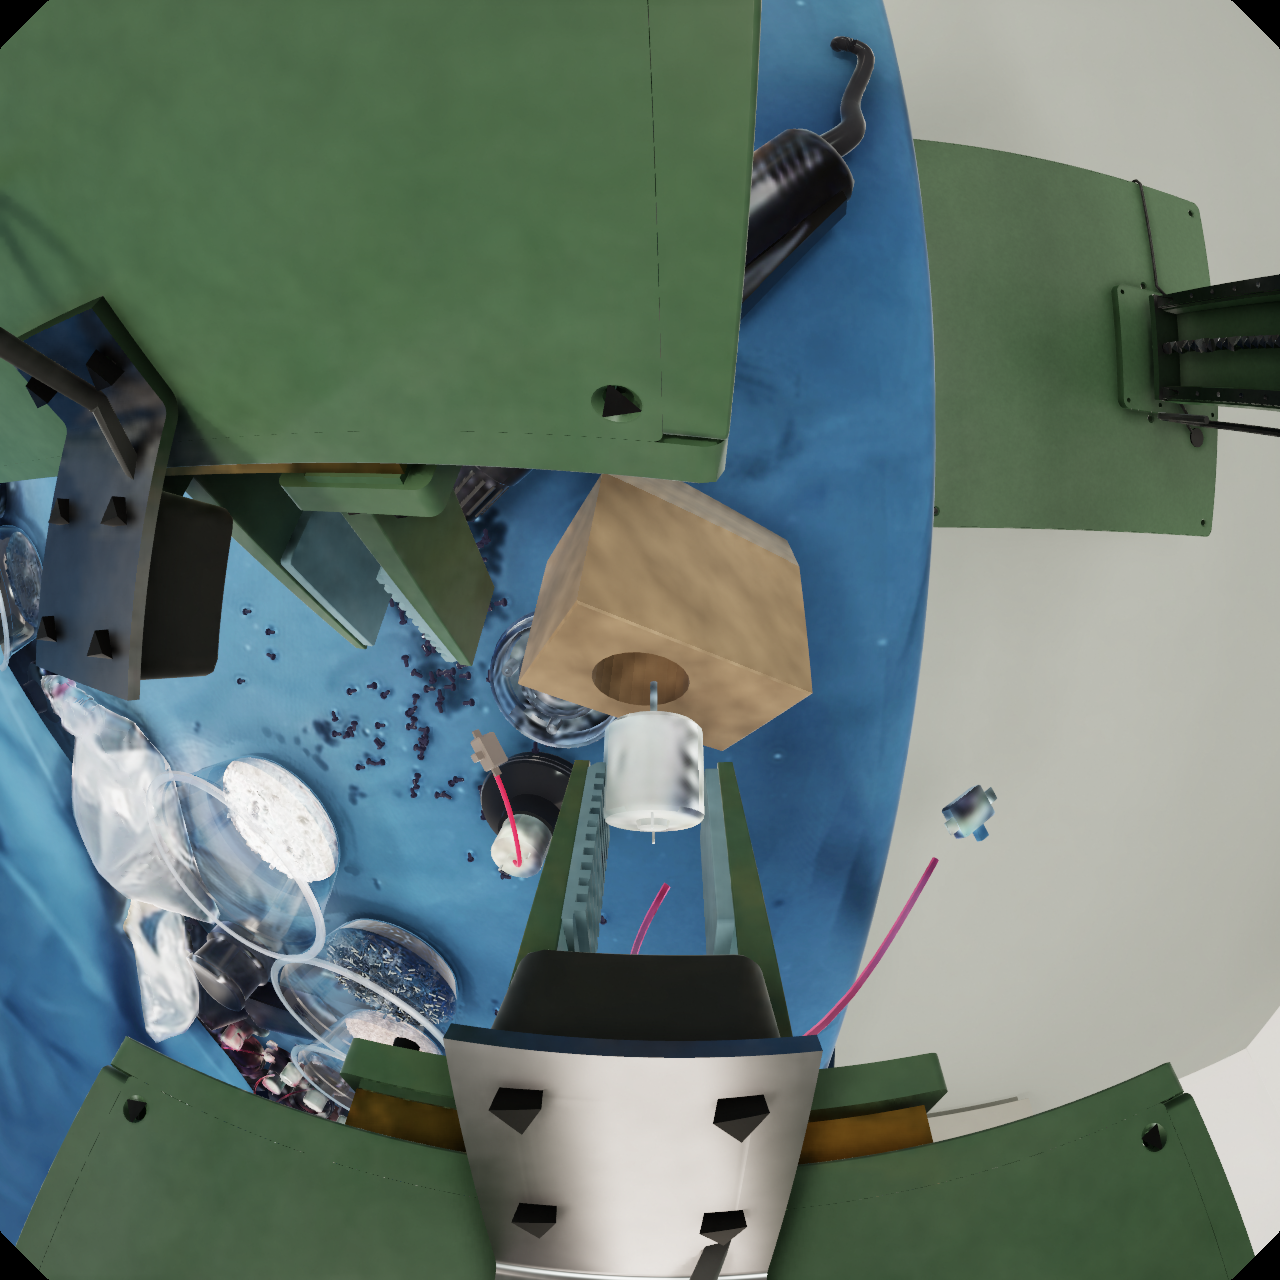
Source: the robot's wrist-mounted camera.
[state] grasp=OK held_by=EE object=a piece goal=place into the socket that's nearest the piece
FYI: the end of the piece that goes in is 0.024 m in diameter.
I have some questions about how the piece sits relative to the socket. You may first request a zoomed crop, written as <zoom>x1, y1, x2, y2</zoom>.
<zoom>380, 490, 870, 980</zoom>
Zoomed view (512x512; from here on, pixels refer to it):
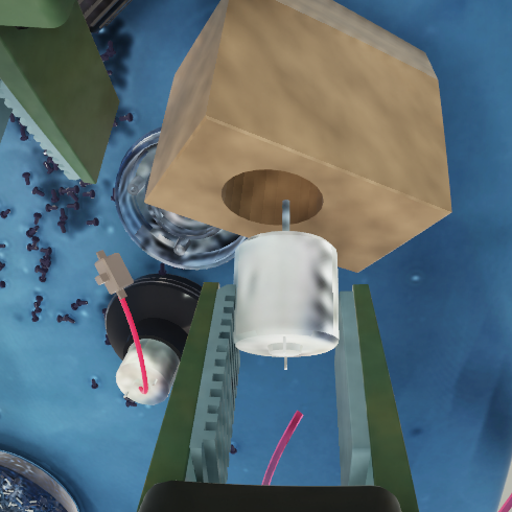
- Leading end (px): (286, 201)
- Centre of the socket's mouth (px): (272, 199)
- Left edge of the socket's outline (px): (220, 194)
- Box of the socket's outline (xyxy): [221, 169, 323, 225]
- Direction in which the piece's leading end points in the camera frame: [0.02, -0.86, 0.51]
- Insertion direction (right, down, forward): [0.08, -0.80, 0.59]
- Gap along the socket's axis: 5.5 mm
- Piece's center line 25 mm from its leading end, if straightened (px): (278, 295)
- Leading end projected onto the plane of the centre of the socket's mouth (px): (287, 182)
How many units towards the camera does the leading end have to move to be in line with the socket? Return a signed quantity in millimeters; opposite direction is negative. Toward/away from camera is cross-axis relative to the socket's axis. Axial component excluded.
-8.2
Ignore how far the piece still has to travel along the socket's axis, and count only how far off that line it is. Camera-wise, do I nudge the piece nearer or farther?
farther
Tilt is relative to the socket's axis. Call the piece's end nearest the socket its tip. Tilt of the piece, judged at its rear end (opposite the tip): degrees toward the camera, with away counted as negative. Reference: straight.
-6°
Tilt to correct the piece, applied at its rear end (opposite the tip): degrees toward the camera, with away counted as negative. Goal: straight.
6°
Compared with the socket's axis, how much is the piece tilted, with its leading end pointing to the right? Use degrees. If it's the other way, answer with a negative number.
-4
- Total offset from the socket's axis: 9.0 mm
